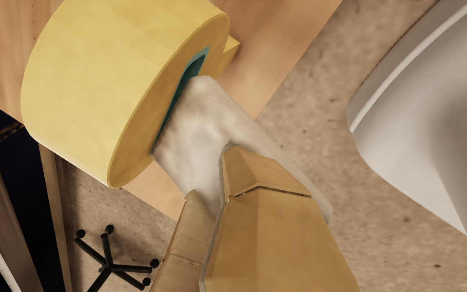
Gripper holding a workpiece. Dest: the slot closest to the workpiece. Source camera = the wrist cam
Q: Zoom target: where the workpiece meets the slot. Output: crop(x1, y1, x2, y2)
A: crop(70, 10, 250, 190)
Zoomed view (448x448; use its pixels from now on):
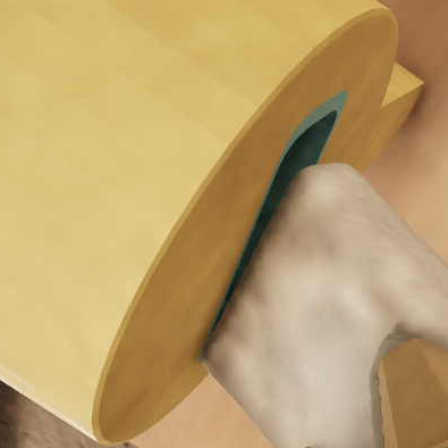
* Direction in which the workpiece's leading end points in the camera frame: [-0.67, -0.71, 0.21]
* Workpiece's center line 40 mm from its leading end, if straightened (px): (388, 347)
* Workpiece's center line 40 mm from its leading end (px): (362, 372)
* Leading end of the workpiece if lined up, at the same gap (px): (274, 247)
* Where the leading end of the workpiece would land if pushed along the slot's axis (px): (254, 257)
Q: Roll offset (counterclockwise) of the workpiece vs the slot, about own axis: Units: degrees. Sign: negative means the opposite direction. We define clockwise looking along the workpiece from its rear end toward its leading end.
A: -5
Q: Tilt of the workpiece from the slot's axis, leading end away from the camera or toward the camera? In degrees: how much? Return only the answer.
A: Away, 15°
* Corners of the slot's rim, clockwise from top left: (290, 140), (344, 102), (249, 307), (199, 358)
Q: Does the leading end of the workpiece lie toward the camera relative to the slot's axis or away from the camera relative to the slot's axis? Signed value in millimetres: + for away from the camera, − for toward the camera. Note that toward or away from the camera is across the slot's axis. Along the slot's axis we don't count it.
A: -1
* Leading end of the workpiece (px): (263, 263)
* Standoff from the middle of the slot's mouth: 3 mm
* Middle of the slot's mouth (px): (265, 241)
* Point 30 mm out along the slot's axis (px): (359, 304)
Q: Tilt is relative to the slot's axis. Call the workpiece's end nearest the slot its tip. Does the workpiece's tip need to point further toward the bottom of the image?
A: Yes
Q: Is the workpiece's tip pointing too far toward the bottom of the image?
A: No
